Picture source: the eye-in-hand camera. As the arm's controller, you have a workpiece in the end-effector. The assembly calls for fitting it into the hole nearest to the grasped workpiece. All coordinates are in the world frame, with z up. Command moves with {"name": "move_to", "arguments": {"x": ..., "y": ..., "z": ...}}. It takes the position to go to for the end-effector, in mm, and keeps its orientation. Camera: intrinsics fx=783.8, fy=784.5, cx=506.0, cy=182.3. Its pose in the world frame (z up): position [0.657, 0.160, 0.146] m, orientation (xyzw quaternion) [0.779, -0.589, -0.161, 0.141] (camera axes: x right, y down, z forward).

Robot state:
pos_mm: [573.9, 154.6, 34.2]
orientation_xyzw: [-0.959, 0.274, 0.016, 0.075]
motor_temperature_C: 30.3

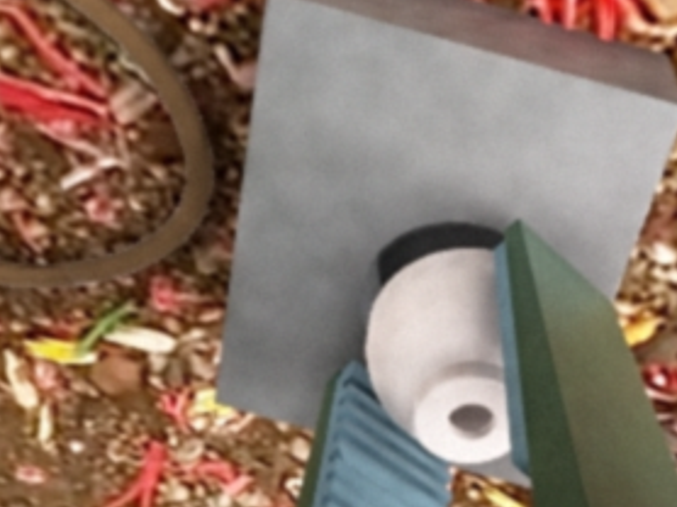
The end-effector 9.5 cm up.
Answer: {"name": "move_to", "arguments": {"x": 573.9, "y": 154.6, "z": 129.2}}
